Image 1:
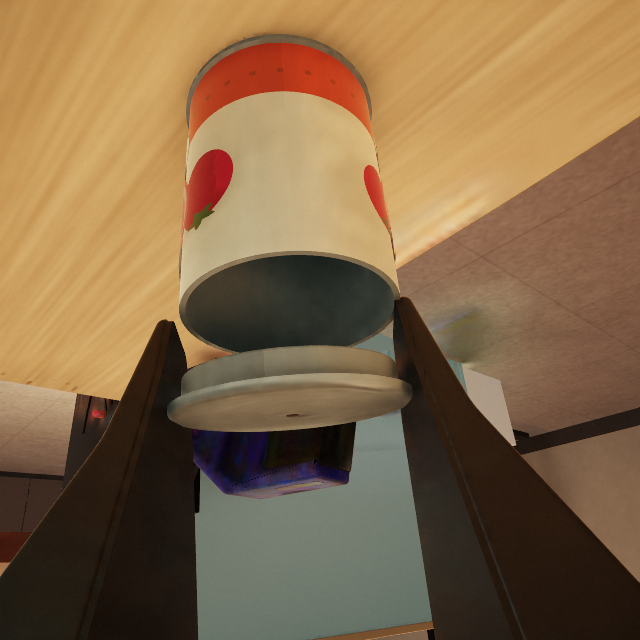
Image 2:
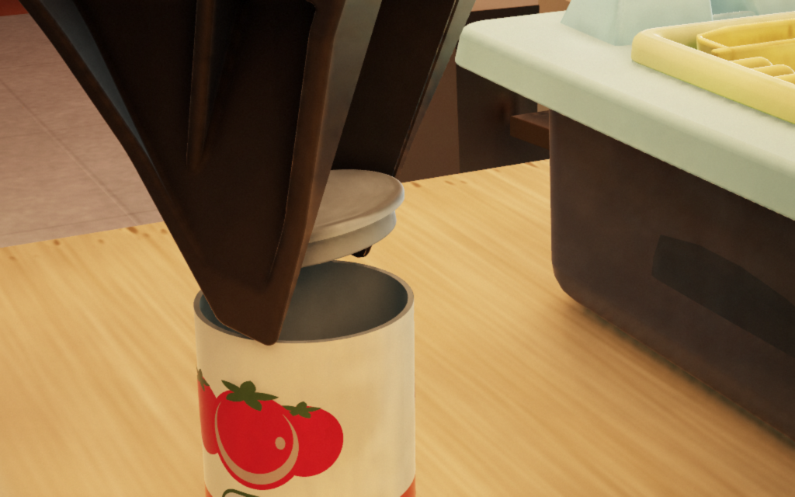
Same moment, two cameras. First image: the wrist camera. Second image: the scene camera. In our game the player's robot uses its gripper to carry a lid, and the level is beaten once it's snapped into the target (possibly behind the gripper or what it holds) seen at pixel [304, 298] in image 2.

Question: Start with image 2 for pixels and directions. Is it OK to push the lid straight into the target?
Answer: Not yet. Tilt the lid's tail end 8° to the right and 3° toward the viewer, pivoting on its leading end. Move the lid 1 mm to the right and 2 mm toward the viewer. Then push it straight in.

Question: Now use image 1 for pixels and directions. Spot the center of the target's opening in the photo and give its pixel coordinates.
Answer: (291, 314)

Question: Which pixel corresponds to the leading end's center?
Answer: (290, 376)

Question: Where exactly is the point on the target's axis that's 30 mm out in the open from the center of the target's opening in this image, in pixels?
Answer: (300, 463)

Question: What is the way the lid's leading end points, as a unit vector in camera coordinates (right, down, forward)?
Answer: [-0.09, -0.94, 0.33]

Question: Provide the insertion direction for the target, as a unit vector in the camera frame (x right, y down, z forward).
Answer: [-0.08, -0.88, 0.46]

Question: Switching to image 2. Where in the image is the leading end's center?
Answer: (294, 237)

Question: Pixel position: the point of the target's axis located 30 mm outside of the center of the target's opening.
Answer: (298, 155)

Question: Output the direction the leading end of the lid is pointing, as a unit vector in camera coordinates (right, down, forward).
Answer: [0.15, 0.94, 0.31]

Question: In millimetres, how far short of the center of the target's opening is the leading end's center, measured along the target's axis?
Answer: 13 mm

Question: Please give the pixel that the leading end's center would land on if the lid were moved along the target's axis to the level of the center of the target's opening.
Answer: (296, 295)

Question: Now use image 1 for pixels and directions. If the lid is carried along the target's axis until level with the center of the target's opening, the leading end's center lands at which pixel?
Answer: (287, 319)
